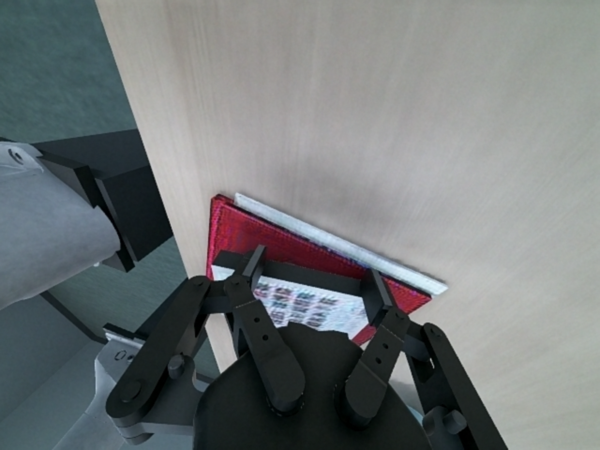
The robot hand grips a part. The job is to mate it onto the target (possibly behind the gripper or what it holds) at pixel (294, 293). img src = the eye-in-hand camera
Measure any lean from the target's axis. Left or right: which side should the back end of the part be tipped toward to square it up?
Left

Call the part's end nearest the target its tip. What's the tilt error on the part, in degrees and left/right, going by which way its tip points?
8.0° left

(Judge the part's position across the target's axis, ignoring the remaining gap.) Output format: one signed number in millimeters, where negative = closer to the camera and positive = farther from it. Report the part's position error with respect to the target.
-18.3

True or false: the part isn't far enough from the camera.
True

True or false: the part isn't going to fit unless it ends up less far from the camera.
False

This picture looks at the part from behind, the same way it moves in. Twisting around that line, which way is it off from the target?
Counterclockwise.

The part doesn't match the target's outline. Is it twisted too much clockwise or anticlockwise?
anticlockwise

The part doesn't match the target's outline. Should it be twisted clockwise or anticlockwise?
clockwise

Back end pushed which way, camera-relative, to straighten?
Toward the camera.
